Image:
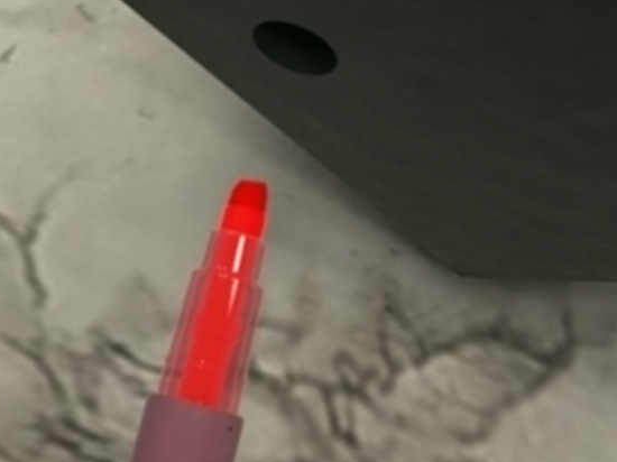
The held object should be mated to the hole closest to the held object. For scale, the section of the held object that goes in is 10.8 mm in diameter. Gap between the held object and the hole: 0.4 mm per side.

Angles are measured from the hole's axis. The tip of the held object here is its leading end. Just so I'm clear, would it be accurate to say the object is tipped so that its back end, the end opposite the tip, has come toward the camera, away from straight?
No
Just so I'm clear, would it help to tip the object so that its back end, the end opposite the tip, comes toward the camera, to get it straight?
Yes
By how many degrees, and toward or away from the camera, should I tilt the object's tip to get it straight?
7 degrees, away from the camera.
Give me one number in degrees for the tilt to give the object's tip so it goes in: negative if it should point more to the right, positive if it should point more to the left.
-9°
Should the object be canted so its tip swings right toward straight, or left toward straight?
Right
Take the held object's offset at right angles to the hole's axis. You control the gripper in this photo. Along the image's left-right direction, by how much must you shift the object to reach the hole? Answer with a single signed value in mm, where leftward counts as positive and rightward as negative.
+1.8 mm
